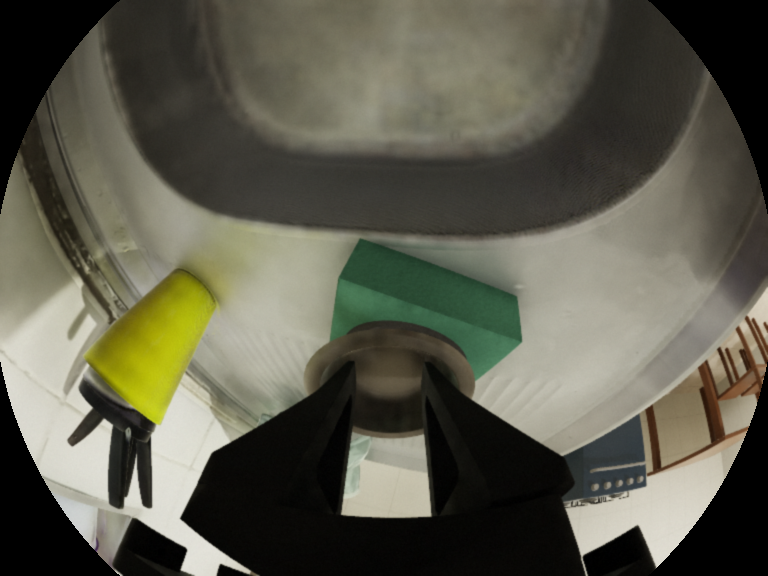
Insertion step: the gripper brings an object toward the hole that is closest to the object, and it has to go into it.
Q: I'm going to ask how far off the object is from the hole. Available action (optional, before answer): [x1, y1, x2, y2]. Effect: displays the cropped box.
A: [290, 230, 540, 480]
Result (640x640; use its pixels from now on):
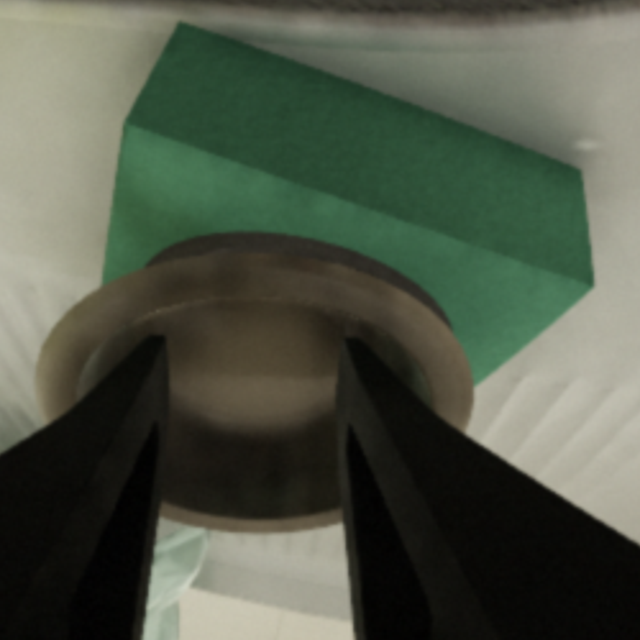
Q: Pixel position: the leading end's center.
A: [255, 351]
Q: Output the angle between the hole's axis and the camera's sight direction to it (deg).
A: 61 degrees
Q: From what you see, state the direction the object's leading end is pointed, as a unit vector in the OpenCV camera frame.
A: [0.05, -0.48, 0.88]
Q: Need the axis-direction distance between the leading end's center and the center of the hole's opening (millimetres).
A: 9.9 mm
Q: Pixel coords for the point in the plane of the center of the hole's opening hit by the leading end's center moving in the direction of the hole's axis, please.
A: [268, 305]
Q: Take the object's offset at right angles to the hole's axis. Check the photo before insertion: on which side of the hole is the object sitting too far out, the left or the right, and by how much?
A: The left, 5.6 mm
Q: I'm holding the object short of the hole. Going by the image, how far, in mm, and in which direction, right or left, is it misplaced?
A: 5.6 mm, left
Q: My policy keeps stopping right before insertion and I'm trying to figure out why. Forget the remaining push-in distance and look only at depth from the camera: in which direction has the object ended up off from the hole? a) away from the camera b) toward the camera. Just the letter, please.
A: b
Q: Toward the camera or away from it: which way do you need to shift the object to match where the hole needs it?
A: Away
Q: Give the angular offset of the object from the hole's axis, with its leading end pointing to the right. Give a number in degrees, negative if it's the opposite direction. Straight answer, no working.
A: -9
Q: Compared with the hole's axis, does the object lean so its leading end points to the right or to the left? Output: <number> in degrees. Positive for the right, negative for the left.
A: -9
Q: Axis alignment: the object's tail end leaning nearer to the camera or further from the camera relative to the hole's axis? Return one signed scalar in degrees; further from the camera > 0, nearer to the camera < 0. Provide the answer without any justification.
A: -17
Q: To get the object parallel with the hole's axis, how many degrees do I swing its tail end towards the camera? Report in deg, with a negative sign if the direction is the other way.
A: -17
